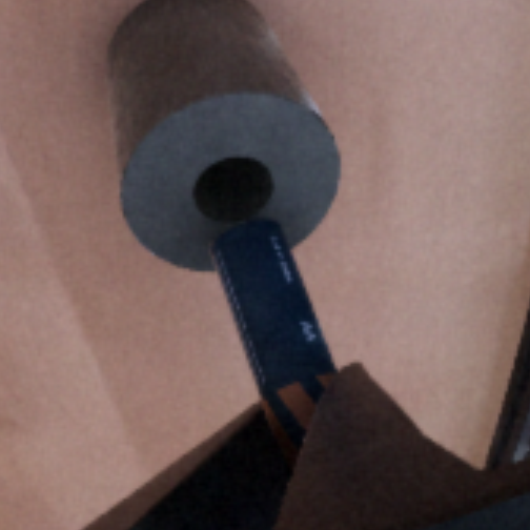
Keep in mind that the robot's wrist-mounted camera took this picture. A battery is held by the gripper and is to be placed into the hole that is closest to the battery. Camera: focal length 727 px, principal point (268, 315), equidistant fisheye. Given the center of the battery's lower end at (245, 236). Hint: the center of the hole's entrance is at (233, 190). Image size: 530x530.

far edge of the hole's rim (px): (243, 220)
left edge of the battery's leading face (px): (209, 249)
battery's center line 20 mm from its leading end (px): (280, 334)
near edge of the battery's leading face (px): (240, 221)
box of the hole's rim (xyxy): [193, 156, 273, 222]
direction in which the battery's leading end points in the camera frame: [-0.33, -0.90, 0.28]
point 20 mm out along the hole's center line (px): (257, 263)
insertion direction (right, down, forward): [-0.23, -0.71, 0.66]
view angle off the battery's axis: 67.1°
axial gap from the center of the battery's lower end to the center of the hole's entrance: 4.2 mm
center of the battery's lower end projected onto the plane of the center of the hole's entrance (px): (240, 222)
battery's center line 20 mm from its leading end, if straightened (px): (270, 313)
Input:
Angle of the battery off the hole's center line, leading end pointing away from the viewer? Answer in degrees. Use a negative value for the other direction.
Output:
-25.0
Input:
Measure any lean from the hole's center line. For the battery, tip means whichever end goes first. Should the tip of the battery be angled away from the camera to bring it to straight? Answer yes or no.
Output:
yes
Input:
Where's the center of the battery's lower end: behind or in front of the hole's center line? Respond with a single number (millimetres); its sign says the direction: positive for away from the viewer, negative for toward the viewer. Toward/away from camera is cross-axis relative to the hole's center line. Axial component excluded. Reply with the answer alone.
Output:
+8.0
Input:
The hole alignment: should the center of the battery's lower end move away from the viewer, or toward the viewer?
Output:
toward
